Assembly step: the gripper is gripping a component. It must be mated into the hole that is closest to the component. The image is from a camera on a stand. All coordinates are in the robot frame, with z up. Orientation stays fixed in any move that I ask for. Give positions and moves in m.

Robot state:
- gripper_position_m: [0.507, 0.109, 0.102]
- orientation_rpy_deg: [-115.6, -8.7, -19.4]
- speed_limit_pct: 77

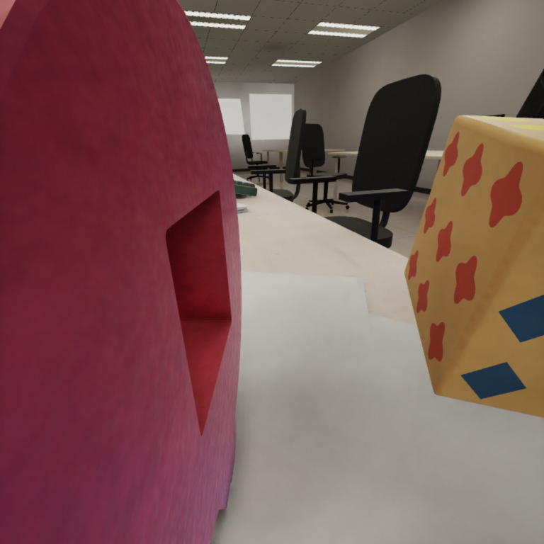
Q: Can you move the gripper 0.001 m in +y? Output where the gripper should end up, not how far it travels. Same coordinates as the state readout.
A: [0.507, 0.110, 0.102]
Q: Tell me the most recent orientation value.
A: [-115.6, -8.7, -19.4]
